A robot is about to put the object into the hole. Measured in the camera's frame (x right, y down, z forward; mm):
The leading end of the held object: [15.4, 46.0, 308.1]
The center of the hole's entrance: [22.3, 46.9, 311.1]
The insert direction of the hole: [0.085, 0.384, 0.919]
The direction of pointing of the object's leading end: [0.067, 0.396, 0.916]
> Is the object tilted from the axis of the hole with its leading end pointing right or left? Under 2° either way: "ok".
ok
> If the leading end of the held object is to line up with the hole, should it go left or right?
Right
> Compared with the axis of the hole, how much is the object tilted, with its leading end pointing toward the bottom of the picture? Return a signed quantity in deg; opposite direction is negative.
1
